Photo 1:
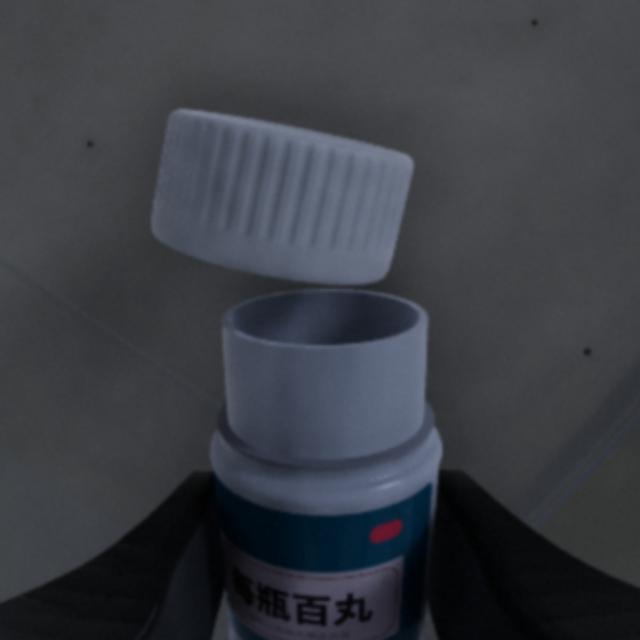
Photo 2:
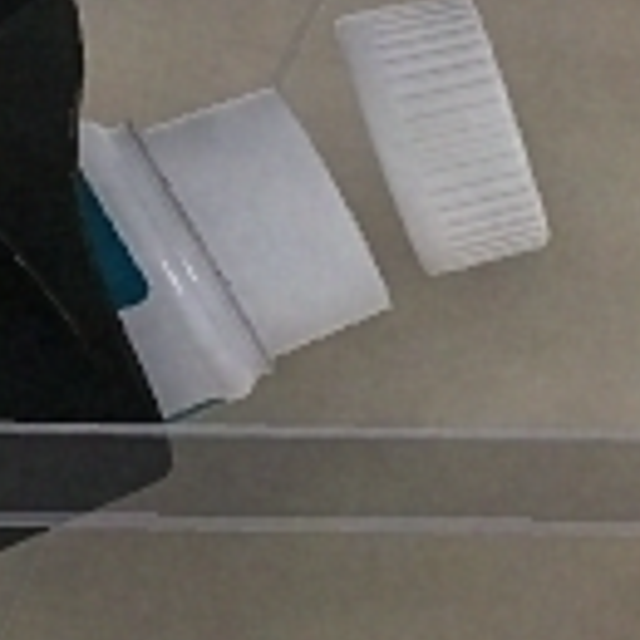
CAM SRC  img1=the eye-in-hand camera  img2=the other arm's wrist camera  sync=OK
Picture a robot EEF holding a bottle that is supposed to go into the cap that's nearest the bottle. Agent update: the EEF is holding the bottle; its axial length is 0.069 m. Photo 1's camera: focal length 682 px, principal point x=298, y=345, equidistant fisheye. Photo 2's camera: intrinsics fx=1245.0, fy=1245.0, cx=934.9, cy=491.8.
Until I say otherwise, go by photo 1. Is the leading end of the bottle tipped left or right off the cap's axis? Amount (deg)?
left, 13°
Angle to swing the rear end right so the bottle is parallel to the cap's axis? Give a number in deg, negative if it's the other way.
-13
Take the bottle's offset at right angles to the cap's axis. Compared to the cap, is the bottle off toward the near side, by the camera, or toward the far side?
Toward the near side, 1.5 mm.
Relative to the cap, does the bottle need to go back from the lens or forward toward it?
Back from the lens, 1.5 mm.
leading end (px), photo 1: x=324, y=314
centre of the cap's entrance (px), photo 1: x=269, y=247
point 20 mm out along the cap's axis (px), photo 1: x=245, y=369
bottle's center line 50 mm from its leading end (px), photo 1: x=326, y=580
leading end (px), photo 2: x=331, y=201
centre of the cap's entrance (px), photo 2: x=384, y=151
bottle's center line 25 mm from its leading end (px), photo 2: x=137, y=276
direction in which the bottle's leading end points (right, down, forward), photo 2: [0.80, -0.47, 0.37]
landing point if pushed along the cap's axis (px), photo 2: x=392, y=186
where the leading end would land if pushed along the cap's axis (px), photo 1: x=336, y=263
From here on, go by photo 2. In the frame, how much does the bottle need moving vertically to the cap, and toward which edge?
4.6 mm, toward the top edge
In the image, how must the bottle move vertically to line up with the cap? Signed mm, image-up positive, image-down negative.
+4.6 mm
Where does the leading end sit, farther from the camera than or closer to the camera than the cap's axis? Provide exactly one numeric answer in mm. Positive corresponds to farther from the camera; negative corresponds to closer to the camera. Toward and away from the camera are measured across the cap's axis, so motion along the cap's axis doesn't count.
-9.1
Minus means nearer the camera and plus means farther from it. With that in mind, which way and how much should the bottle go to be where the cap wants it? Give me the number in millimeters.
+9.1 mm
